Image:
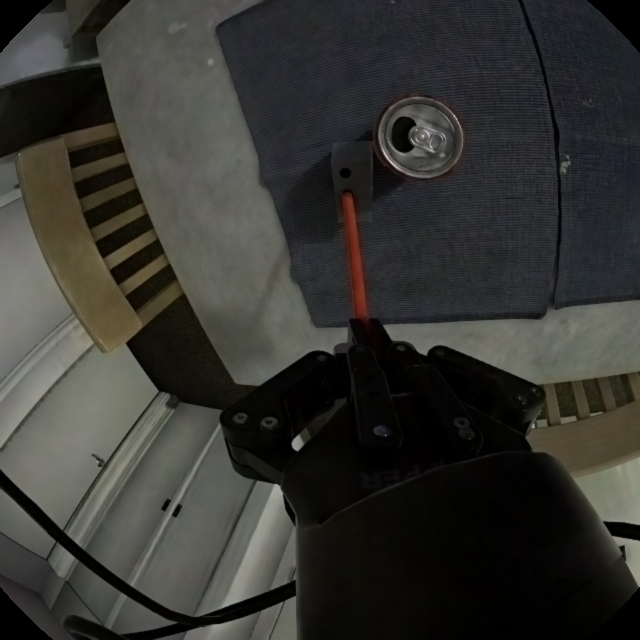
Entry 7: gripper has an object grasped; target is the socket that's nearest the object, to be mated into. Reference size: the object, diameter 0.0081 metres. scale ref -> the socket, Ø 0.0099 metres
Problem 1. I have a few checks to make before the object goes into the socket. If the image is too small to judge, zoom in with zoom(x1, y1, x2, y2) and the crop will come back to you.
zoom(300, 140, 400, 240)
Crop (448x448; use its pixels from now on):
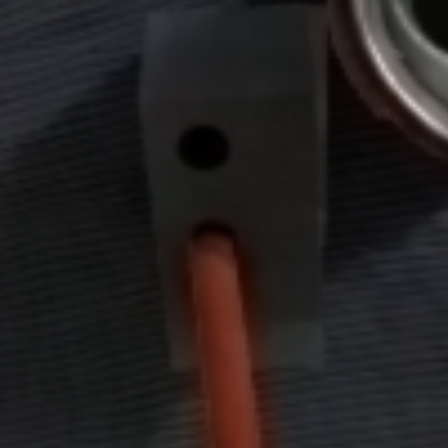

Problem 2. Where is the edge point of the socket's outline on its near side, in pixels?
(212, 221)

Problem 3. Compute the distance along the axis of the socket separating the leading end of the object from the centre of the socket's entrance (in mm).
8

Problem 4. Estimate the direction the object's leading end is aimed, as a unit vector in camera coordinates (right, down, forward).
[-0.03, -0.93, 0.37]

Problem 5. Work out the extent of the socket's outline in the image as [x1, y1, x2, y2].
[186, 221, 237, 262]

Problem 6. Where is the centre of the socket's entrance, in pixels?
(212, 242)

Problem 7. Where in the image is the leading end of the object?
(210, 246)

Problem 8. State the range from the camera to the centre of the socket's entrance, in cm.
25.6 cm

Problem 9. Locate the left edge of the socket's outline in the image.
(186, 241)

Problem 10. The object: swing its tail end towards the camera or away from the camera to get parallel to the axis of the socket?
Towards

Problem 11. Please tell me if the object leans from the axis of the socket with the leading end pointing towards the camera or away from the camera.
Towards

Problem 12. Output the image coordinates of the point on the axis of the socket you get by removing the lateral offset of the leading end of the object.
(211, 264)

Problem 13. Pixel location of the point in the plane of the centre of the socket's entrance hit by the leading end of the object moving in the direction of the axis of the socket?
(210, 223)

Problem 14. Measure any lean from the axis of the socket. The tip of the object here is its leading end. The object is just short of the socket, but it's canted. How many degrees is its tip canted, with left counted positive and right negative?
+6°

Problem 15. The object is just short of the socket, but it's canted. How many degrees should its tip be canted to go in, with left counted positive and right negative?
-6°

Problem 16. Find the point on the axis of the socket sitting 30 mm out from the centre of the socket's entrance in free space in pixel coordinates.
(210, 335)

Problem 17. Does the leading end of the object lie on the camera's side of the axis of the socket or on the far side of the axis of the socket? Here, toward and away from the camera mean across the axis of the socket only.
Camera's side

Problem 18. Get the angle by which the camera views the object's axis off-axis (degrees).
44
